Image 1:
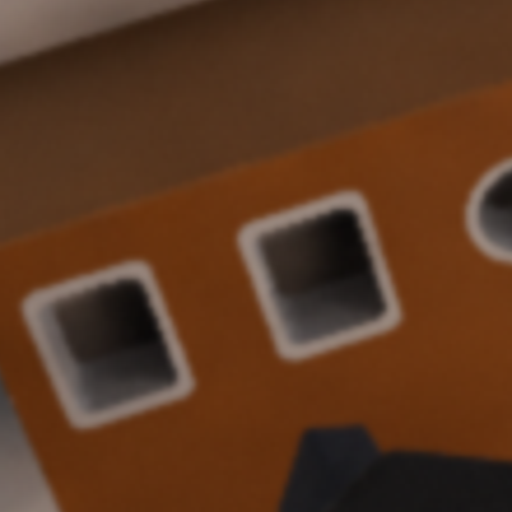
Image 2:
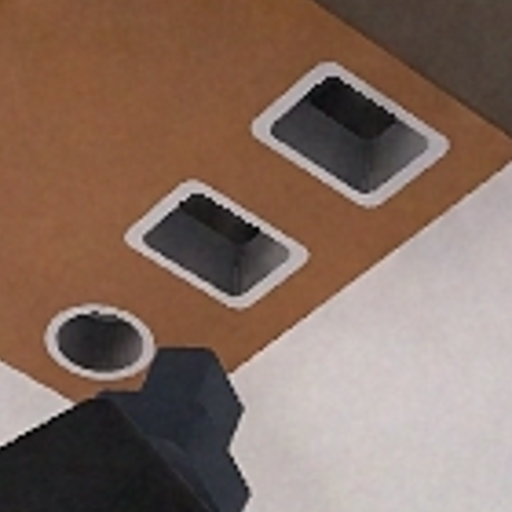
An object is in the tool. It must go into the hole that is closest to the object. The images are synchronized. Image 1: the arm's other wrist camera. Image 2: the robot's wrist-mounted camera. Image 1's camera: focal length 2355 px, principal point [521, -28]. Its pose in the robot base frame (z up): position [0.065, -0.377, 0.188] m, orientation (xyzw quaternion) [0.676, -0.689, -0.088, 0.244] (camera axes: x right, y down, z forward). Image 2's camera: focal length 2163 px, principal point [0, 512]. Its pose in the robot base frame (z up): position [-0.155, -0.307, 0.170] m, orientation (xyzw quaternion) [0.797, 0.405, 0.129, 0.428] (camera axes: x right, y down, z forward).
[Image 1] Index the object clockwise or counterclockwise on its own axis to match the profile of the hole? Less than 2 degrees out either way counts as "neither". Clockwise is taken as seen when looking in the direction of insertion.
counterclockwise

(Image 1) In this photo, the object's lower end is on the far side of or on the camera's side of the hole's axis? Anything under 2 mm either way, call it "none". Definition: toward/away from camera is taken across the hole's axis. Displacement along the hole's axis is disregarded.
far side

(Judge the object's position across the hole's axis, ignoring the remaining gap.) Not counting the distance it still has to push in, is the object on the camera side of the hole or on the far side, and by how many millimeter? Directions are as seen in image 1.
On the far side, 3 mm.

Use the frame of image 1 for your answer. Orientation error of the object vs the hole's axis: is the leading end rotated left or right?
left

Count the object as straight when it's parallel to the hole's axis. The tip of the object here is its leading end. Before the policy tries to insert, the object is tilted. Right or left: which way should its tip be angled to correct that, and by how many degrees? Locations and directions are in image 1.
Right, 13 degrees

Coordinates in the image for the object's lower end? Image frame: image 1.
[321, 472]

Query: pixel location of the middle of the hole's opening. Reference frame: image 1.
[321, 277]

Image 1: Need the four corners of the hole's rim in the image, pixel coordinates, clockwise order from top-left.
[250, 237], [352, 204], [389, 315], [290, 348]

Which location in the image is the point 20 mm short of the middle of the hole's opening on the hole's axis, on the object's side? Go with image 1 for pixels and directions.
[359, 428]

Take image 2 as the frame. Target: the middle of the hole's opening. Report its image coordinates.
[216, 246]

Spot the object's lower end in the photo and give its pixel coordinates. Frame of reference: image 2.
[200, 379]

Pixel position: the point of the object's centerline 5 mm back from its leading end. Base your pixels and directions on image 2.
[181, 426]

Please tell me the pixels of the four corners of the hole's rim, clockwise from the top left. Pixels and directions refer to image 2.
[137, 240], [196, 189], [296, 253], [236, 300]

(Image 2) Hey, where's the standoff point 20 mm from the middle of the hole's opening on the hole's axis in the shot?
[197, 412]

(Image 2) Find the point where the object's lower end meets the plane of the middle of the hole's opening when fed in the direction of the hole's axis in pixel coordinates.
[219, 210]

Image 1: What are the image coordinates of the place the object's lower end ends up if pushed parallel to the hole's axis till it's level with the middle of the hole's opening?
[286, 316]

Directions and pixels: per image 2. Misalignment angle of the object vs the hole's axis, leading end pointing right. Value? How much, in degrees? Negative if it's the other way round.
13
